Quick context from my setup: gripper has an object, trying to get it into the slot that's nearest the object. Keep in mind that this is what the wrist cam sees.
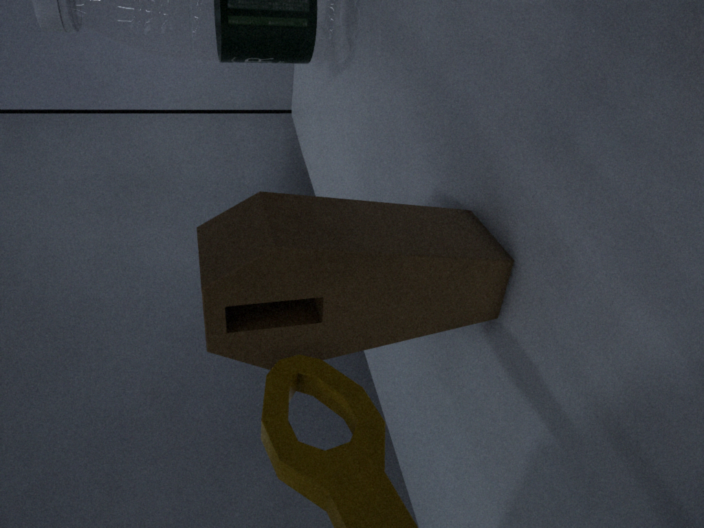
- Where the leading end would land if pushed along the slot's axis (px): (275, 310)
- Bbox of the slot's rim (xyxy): [224, 297, 323, 333]
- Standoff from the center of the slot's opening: 25.0 mm
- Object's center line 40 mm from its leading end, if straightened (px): (318, 492)

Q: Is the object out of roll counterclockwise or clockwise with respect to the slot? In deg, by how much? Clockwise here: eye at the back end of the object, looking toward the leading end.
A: Clockwise, 1 degree
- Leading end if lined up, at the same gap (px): (288, 371)
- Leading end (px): (288, 366)

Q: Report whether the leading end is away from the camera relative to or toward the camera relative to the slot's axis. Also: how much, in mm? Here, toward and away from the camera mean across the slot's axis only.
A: Toward, 1.8 mm

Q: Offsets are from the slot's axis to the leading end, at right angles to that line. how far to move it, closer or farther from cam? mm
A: farther, 1.8 mm
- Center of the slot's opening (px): (275, 315)

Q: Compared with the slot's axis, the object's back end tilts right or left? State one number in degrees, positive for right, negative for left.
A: 12

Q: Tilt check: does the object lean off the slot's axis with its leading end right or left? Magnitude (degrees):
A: Left, 12 degrees

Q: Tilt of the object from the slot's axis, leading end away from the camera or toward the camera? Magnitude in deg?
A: Toward, 5 degrees
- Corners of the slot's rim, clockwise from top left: (224, 306), (323, 297), (322, 322), (226, 333)
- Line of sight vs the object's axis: 51 degrees
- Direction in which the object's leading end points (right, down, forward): [-0.45, -0.57, 0.69]
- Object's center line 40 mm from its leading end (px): (353, 487)
